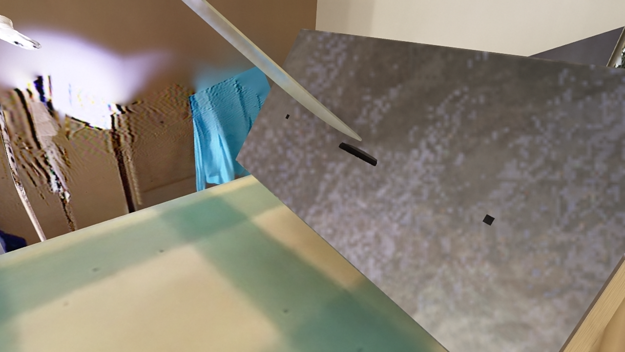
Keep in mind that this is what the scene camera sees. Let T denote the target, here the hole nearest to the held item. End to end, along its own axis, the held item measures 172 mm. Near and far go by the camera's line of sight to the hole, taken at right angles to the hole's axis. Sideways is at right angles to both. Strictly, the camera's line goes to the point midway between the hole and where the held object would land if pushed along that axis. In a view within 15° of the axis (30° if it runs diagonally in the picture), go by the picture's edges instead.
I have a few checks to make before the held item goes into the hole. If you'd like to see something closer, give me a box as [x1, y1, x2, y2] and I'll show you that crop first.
[220, 0, 510, 290]
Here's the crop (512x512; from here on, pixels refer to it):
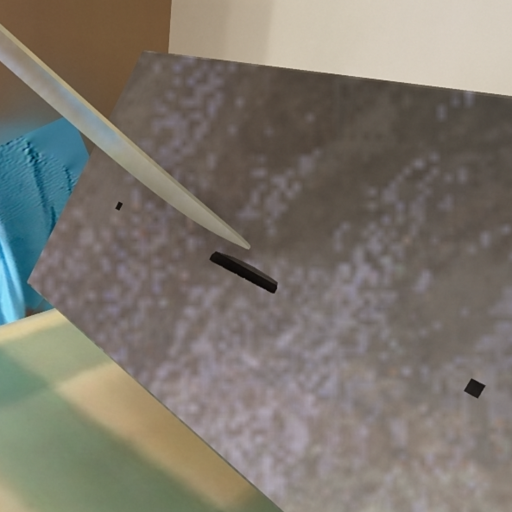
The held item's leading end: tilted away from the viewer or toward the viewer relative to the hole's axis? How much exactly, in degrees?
Away, 3°
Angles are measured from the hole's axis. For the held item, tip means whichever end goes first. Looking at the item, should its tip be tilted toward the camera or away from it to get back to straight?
toward
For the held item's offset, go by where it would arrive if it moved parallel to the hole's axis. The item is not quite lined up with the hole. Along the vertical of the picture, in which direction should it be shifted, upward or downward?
Downward
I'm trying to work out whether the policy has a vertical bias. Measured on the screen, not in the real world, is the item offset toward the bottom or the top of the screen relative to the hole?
Top
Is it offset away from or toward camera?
Away
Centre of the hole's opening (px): (243, 269)
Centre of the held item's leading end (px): (235, 242)
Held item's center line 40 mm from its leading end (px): (54, 105)
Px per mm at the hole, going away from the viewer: 4.5
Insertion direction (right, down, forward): [0.68, 0.28, 0.68]
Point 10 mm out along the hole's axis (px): (205, 248)
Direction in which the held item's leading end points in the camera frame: [0.61, 0.31, 0.73]
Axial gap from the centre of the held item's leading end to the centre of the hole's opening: 3 mm
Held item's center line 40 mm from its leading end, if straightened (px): (34, 121)
